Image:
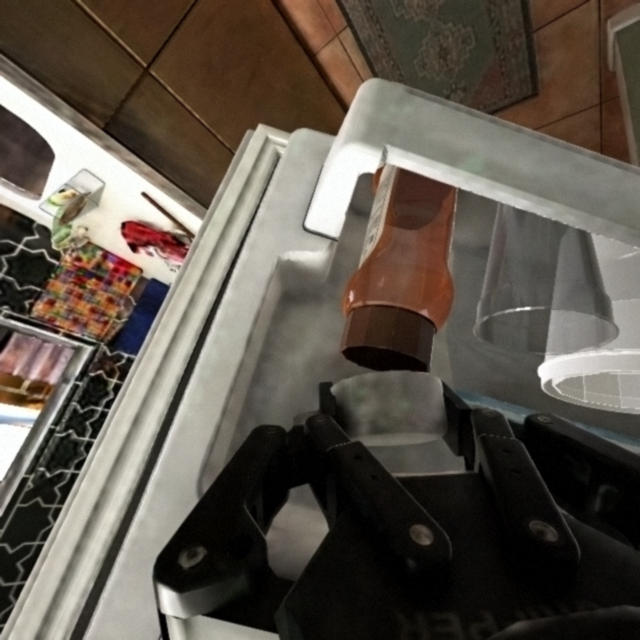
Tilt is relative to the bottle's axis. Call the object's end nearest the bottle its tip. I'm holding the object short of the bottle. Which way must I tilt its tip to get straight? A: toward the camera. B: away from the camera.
A
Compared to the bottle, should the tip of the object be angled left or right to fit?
Right.
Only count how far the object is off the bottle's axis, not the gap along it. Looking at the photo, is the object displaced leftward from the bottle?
No
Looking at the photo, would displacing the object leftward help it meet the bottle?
Yes
